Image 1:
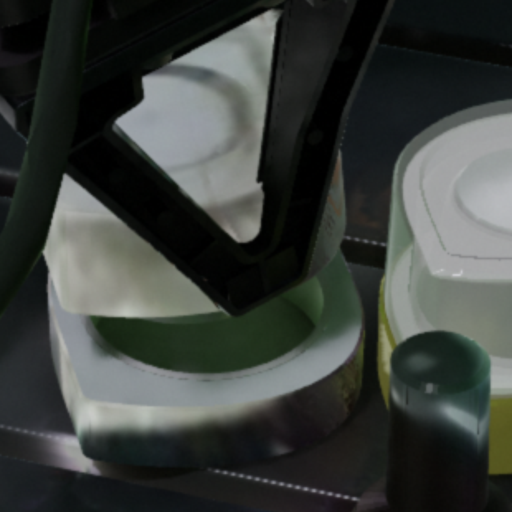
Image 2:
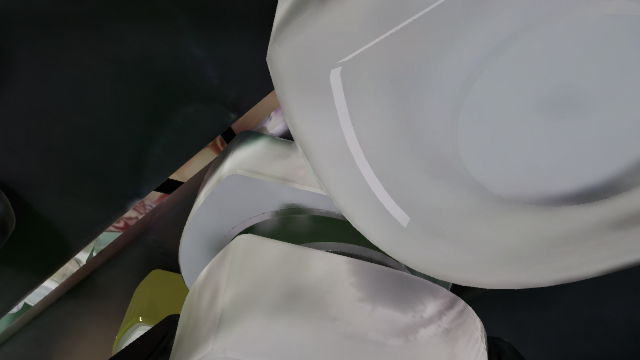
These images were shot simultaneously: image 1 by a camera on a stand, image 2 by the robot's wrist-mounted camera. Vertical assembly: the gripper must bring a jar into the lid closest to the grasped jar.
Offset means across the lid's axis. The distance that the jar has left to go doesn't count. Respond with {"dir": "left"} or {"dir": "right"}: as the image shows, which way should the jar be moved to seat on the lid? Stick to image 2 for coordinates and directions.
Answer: {"dir": "left"}
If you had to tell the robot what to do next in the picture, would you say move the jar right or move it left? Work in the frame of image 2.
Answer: I'd say move it left.
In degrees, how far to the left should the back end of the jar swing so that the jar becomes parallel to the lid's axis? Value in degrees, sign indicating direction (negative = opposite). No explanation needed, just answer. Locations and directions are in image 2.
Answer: 0
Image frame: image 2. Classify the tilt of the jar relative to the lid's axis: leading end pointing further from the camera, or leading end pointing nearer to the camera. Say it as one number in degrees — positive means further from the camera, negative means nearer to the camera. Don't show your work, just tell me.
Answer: 3
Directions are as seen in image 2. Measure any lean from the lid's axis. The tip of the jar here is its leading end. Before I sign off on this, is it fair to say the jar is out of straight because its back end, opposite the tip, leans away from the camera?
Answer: No
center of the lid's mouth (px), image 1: [205, 298]
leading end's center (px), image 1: [190, 254]
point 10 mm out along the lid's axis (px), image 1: [205, 248]
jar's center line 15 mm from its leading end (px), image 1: [185, 180]
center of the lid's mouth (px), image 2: [312, 280]
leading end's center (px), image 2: [332, 305]
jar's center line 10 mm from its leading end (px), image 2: [329, 350]
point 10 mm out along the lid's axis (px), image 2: [307, 322]
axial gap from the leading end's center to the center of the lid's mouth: 6 mm
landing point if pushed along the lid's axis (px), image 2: [334, 280]
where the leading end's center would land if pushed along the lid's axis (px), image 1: [190, 284]
